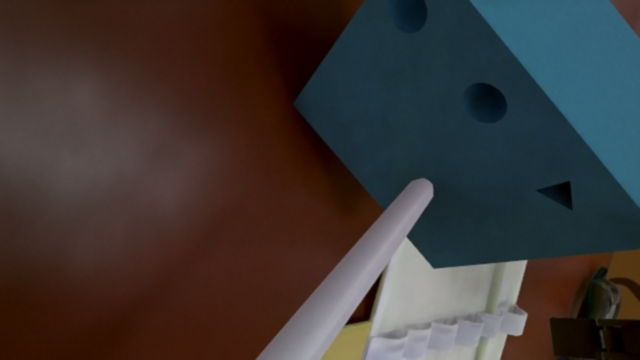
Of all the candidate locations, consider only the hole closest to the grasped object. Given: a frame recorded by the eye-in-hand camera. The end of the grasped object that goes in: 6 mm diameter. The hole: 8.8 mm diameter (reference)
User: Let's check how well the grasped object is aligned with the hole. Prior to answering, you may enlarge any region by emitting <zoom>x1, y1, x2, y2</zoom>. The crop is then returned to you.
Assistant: <zoom>260, 30, 590, 360</zoom>
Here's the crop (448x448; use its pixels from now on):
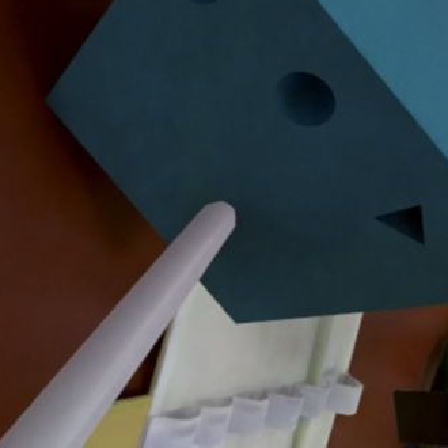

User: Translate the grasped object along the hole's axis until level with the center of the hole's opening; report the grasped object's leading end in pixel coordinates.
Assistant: (306, 119)

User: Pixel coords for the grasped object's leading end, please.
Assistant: (225, 208)

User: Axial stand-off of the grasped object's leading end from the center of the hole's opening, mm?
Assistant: 21.6 mm

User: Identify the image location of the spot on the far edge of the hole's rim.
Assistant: (287, 118)

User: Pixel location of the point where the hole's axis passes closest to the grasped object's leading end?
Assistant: (221, 188)

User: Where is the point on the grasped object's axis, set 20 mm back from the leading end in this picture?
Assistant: (131, 329)

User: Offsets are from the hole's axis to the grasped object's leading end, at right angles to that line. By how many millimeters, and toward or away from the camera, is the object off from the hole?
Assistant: 2.5 mm away from the camera.

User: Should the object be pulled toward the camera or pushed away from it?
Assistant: pulled

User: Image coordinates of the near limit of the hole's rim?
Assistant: (322, 79)

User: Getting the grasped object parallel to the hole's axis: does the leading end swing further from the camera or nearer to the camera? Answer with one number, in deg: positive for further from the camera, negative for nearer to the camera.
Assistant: +5

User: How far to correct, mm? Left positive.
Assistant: 2.1 mm

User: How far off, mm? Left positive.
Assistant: -2.1 mm

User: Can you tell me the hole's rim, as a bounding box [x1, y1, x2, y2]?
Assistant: [274, 71, 335, 126]

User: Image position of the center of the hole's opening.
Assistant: (303, 99)
